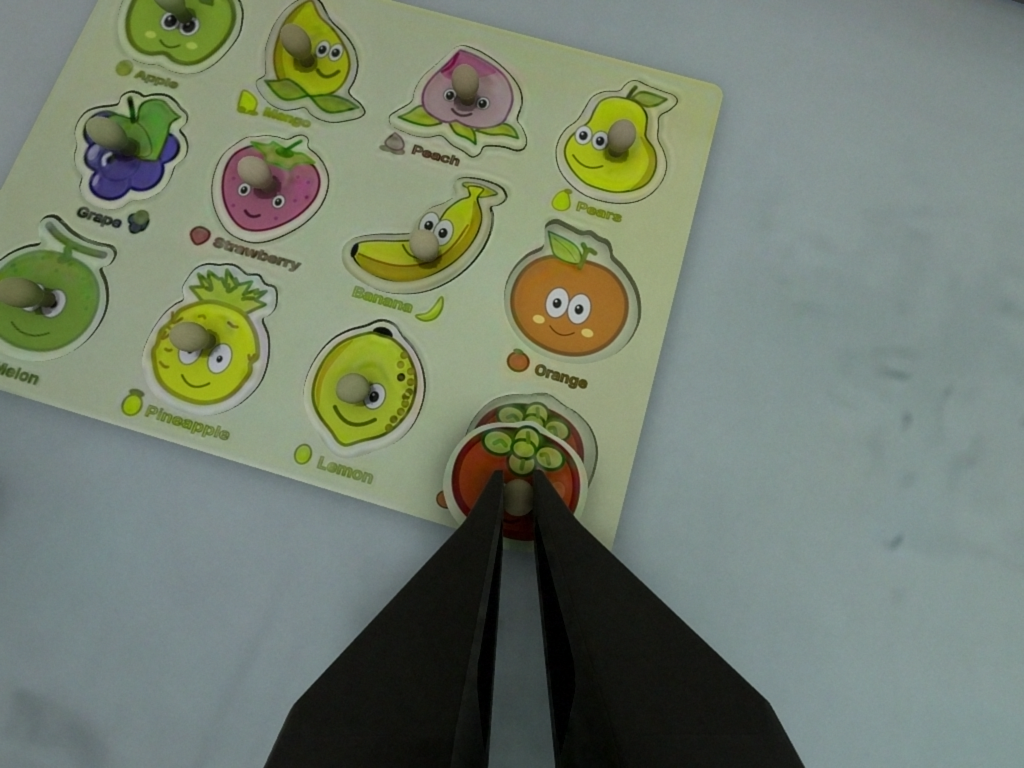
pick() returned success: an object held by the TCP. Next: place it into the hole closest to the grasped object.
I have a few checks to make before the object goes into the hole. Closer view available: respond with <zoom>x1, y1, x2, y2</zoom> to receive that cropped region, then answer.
<zoom>320, 360, 640, 680</zoom>
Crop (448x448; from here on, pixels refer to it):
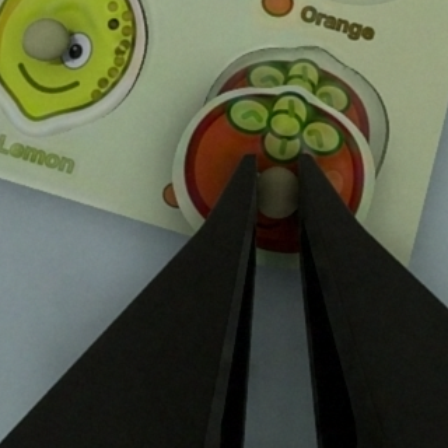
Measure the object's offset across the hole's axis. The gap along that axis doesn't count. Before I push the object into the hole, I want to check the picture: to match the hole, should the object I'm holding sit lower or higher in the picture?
higher
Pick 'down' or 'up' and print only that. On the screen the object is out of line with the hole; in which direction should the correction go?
up
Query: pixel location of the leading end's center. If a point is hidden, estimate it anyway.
(273, 170)
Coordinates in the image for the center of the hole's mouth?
(294, 130)
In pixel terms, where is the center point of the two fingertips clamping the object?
(277, 172)
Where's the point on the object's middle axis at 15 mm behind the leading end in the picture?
(273, 183)
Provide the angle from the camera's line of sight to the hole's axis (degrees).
8°
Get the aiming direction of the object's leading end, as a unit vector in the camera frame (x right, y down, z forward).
[0.00, 0.11, 0.99]
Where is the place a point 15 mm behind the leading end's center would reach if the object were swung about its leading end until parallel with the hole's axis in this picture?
(274, 183)
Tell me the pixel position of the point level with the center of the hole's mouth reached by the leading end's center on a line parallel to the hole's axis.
(273, 166)
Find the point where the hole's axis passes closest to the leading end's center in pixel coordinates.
(295, 132)
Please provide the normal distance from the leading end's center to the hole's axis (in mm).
11.9 mm
